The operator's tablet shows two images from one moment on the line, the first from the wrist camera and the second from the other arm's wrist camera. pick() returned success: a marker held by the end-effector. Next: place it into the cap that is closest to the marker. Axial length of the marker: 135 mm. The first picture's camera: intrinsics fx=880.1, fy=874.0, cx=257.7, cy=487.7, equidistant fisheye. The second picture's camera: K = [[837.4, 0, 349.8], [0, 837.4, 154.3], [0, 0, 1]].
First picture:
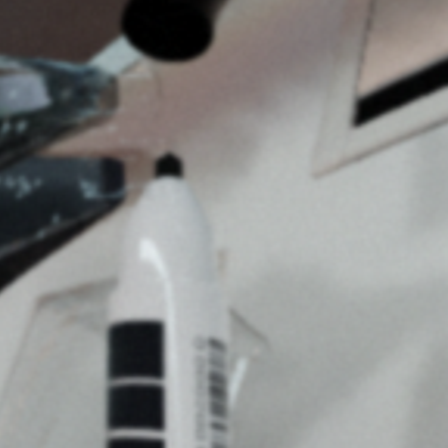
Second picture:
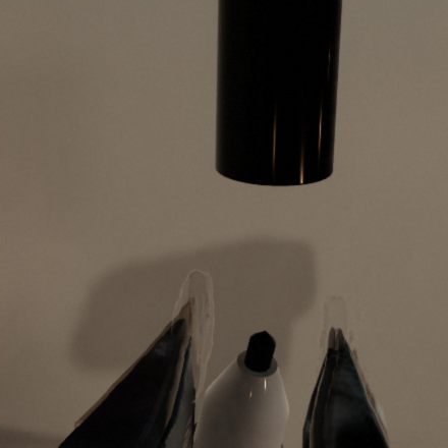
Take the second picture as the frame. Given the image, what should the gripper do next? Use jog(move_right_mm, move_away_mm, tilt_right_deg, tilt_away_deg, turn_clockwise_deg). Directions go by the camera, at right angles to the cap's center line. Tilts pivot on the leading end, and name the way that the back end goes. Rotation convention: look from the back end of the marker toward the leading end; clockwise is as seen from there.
jog(0.4, -6.1, 10, -11, 0)
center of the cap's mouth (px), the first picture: (166, 29)
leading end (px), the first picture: (169, 151)
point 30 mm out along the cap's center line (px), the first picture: (119, 166)
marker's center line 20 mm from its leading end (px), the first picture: (168, 279)
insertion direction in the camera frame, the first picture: [0.16, -0.93, 0.34]
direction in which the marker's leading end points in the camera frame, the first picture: [-0.03, -0.99, 0.16]
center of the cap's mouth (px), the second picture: (274, 169)
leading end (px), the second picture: (265, 330)
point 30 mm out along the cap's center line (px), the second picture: (266, 379)
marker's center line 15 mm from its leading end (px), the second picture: (245, 409)
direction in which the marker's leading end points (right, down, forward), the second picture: [0.24, -0.88, -0.42]
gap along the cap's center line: 25.8 mm
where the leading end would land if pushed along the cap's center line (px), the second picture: (271, 156)
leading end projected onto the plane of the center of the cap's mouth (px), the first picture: (204, 35)
